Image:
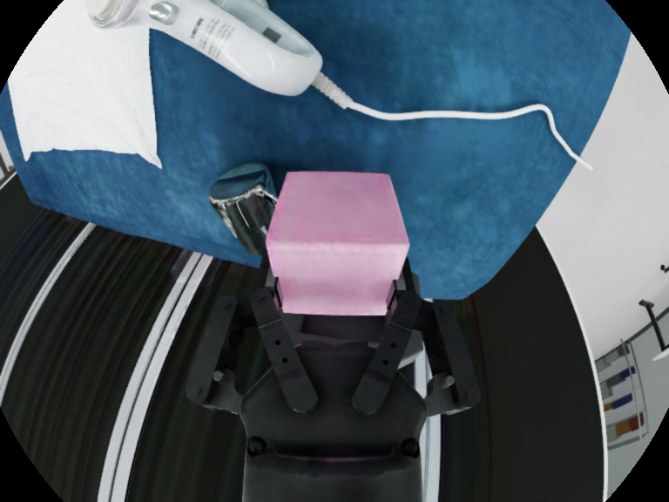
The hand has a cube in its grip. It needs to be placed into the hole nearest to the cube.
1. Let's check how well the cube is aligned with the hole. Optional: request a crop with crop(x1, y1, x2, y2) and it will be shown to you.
crop(210, 160, 430, 380)
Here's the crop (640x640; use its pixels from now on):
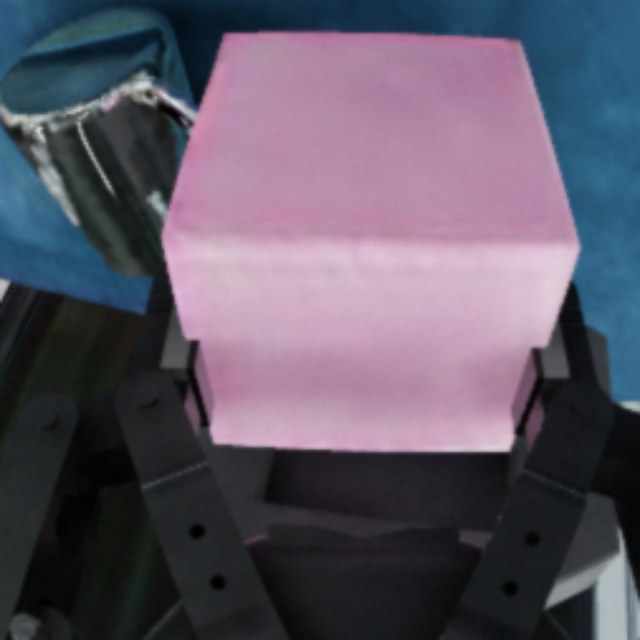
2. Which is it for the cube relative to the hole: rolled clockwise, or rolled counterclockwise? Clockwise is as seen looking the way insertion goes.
Counterclockwise
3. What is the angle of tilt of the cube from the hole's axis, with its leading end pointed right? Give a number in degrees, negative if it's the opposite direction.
0
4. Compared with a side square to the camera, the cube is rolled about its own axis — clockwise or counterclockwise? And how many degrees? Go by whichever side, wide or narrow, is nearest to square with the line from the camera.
Counterclockwise, 2°
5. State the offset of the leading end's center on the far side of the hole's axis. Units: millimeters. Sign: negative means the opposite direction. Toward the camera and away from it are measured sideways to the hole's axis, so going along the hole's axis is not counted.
+3.2
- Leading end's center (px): [363, 335]
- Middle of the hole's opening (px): [398, 411]
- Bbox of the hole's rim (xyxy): [253, 305, 519, 534]
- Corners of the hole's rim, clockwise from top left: [300, 305], [519, 332], [514, 534], [253, 501]
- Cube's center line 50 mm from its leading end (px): [370, 189]
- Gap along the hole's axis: 30.8 mm
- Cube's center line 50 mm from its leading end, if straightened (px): [370, 190]
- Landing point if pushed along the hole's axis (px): [360, 399]
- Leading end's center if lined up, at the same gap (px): [406, 349]
